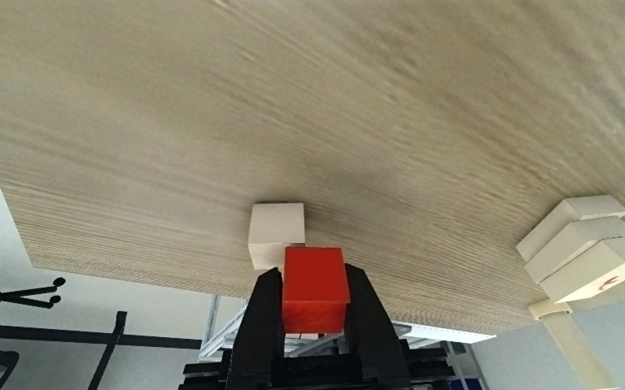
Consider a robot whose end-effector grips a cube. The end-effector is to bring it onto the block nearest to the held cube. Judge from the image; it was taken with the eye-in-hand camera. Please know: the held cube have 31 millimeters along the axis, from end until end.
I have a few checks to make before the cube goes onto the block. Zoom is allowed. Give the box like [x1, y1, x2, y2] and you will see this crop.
[220, 180, 410, 370]
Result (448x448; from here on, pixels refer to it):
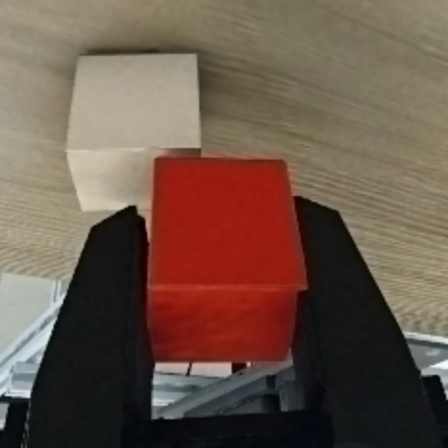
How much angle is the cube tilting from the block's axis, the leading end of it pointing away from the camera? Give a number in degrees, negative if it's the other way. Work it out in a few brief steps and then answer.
If it were straight, the cube would be seen about 63° from end-on
It's seen about 52° from end-on
Its rear end leans 63 - 52 = 11° nearer to the camera, so its leading end points further from the camera
Final answer: 11
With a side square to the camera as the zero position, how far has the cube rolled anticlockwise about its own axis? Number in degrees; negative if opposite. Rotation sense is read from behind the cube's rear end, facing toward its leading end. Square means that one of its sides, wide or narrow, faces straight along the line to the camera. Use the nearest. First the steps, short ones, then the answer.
Across its leading end, its midline runs from [151, 196] to [277, 199]
Square to the camera, that would run from [151, 201] to [278, 194]
So it's rolled about 7° clockwise
Final answer: -7
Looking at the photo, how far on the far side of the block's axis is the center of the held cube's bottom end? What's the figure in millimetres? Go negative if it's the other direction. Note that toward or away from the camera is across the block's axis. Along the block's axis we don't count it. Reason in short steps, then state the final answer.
Leading end at [215, 198], block at [137, 182]
Gap along the axis ≈ 5.3 mm
Pushed straight on, it lands at [214, 177]
Its miss has a component of 2.8 px nearer to the camera
Scale that way ≈ 2.09 px/mm
Offset = 2.8 / 2.09 = 1.3 mm
Final answer: -1.3
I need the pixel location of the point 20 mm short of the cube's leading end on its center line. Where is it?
[219, 277]
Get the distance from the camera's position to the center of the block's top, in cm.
14.6 cm
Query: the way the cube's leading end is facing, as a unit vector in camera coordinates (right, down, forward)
[-0.04, -0.60, 0.80]
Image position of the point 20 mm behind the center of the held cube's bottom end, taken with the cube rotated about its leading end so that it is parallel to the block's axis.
[220, 286]
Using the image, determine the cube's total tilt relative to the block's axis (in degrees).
11
